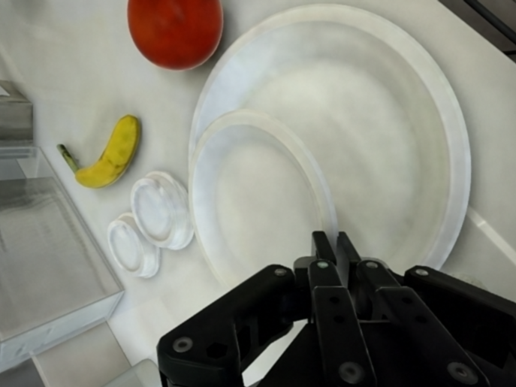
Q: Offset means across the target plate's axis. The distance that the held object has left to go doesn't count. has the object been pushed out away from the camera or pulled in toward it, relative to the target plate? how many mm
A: pushed out away from the camera, 22.6 mm
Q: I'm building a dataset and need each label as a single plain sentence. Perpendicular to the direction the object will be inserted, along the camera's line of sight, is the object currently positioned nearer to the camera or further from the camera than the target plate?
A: It is positioned further from the camera.
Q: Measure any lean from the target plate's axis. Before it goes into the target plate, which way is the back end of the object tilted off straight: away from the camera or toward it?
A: The back end is tilted 9° away from the camera.
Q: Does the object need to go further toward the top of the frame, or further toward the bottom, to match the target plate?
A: Further toward the top
